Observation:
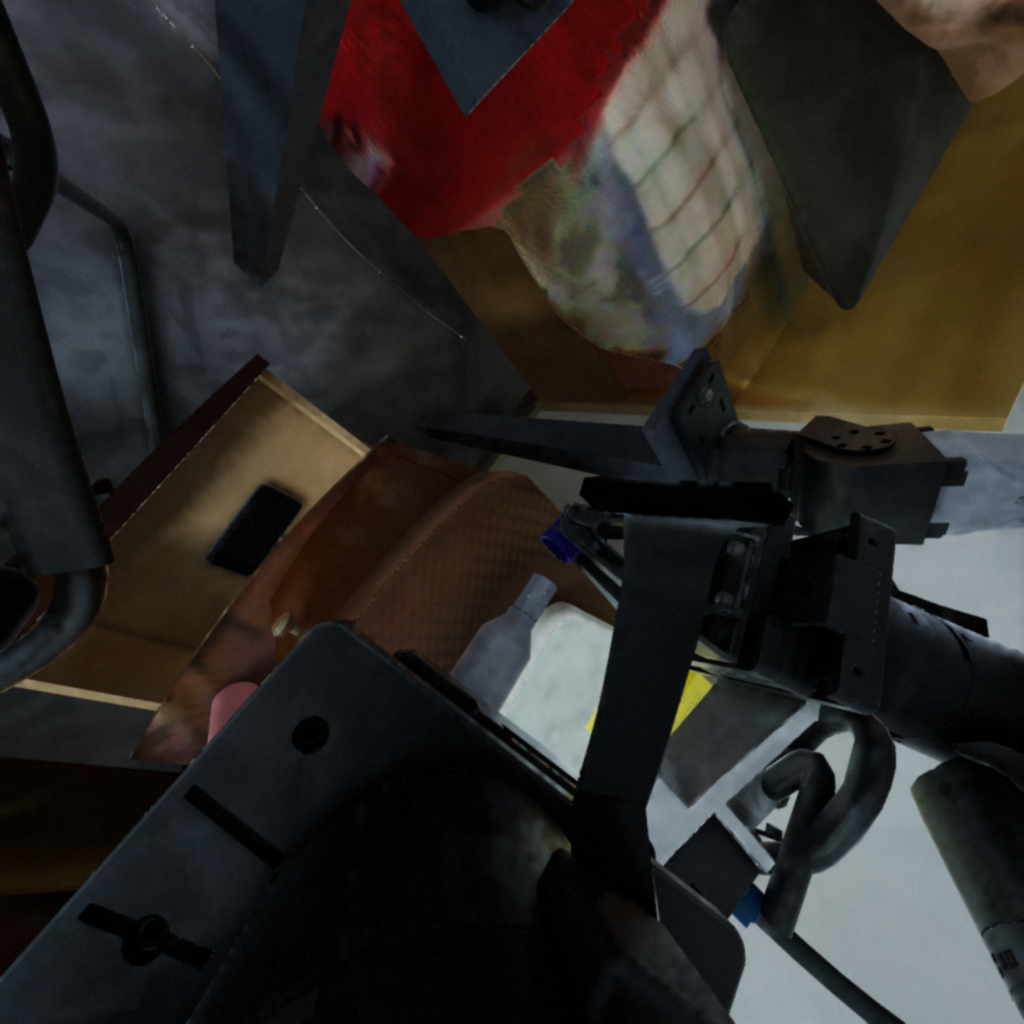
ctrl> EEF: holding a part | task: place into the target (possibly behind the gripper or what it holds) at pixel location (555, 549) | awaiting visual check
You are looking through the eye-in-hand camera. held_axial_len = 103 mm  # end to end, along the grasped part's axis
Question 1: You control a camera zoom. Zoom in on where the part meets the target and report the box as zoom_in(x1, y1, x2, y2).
zoom_in(450, 500, 610, 660)
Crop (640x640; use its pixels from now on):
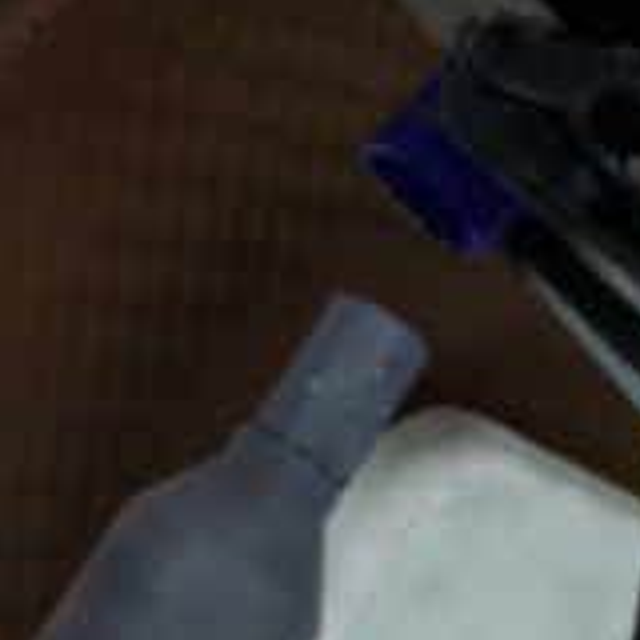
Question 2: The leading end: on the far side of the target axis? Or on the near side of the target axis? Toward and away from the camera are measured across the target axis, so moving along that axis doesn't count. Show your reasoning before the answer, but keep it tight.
Leading end at (381, 325), target at (420, 198)
Gap along the axis ≈ 10.9 mm
Pushed straight in, it lands at (442, 260)
Its miss has a component of 29.6 px to the far side
Scale that way ≈ 2.1 px/mm
Offset = 29.6 / 2.1 = 14.1 mm
=> far side
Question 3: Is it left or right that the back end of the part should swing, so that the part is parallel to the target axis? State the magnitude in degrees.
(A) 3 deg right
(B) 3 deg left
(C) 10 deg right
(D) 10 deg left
D
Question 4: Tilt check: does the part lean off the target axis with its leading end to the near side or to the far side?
far side
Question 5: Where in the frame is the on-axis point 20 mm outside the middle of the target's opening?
(298, 327)
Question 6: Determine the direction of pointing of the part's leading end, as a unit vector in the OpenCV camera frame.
[0.55, -0.76, 0.33]
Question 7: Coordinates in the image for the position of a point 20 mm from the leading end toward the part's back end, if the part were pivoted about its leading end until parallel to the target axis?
(264, 450)
